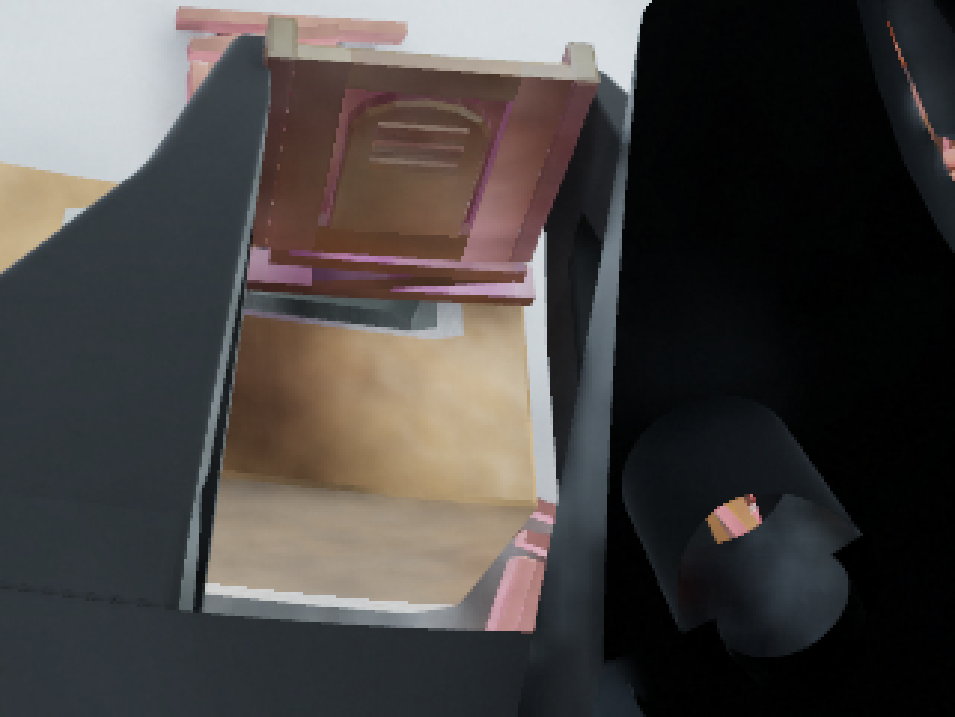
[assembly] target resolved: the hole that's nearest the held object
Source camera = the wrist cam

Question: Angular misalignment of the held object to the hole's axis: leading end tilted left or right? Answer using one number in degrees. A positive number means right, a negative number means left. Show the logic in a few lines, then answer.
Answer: Leading end at [374, 283]
30 mm back along its center line: [423, 96]
If it were straight, that would be at [451, 107]
The difference has a component of 29.4 px left
At about 11.39 px/mm, that's 29.4 / 11.39 = 2.6 mm
Its rear end leans asin(2.6 / 30) = 5° that way, so its leading end points right
Answer: 5

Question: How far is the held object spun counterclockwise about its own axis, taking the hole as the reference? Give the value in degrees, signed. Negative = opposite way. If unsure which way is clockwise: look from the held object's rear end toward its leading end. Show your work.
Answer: Across its leading end, its midline runs from [215, 271] to [529, 291]
Matched to the hole, that would run from [215, 267] to [530, 294]
So it's rolled about 2° counterclockwise
Answer: 2
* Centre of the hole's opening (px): [263, 275]
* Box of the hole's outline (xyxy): [81, 210, 437, 334]
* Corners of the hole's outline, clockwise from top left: [91, 210], [435, 262], [437, 334], [81, 283]
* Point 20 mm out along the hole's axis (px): [300, 163]
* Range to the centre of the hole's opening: 15.6 cm
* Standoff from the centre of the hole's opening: 2.0 mm
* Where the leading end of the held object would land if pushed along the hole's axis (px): [370, 293]
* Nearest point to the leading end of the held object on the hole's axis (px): [267, 264]
